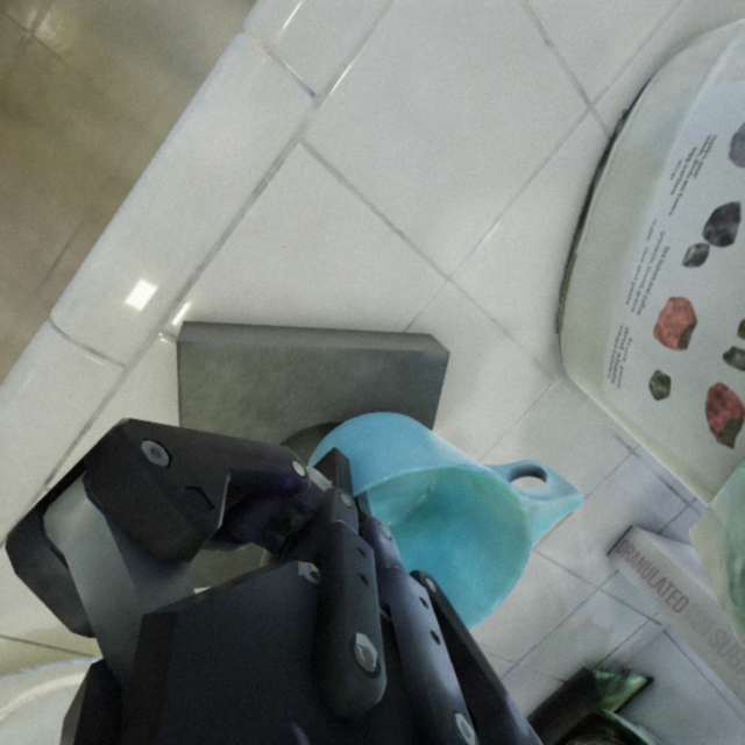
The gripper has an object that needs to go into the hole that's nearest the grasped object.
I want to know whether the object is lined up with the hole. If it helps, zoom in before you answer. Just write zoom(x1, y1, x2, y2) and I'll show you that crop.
zoom(170, 220, 560, 610)
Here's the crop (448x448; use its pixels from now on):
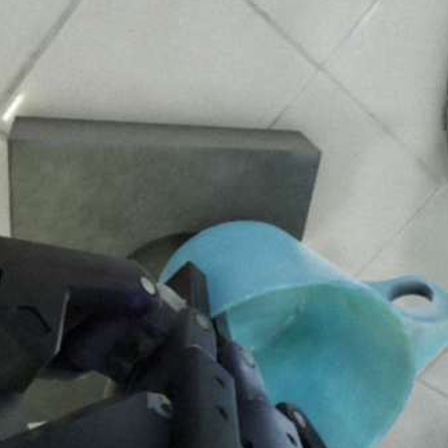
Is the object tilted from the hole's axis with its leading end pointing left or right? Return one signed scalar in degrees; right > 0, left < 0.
-0.3
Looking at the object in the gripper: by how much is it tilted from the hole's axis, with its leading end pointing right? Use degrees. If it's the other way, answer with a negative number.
-0.3
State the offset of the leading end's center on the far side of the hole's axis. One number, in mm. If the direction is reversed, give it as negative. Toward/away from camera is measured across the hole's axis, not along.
-18
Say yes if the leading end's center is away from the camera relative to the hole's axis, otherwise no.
No
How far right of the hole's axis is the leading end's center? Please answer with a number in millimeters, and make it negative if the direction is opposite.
24
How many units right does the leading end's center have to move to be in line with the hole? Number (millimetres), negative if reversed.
-24
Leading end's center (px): (232,285)
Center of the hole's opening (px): (183,301)
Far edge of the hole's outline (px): (203,355)
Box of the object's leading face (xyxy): [156, 219, 303, 345]
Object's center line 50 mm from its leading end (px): (268,371)
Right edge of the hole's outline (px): (257,273)
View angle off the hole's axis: 39.9°
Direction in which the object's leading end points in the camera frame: [-0.26, -0.42, 0.87]
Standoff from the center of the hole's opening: 23 mm
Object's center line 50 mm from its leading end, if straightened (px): (268,371)
